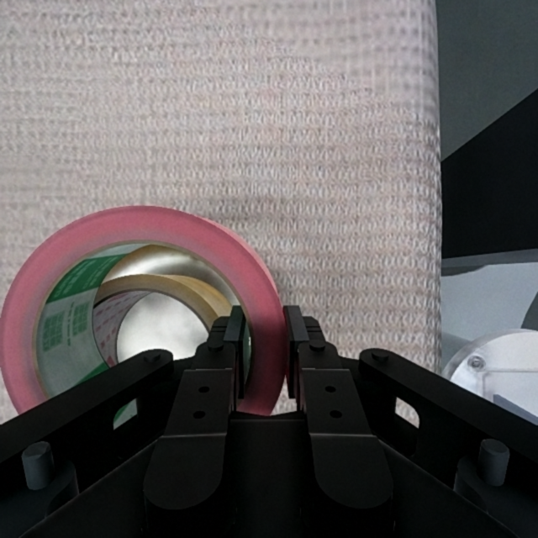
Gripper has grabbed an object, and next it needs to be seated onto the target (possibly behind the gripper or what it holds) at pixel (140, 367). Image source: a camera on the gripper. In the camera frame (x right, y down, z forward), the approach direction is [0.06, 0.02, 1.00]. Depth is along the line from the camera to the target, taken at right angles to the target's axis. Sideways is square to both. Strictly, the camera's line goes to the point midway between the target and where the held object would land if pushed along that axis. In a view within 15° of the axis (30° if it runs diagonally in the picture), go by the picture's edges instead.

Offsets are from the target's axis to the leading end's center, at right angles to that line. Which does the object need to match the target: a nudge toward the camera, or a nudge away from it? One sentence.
It needs a nudge away from the camera.
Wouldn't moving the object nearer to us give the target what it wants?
No
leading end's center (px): [173, 321]
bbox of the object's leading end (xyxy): [65, 213, 281, 423]
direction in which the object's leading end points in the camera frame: [-0.02, -0.09, 1.00]
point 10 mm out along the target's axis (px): [131, 372]
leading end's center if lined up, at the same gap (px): [134, 371]
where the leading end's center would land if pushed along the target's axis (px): [178, 319]
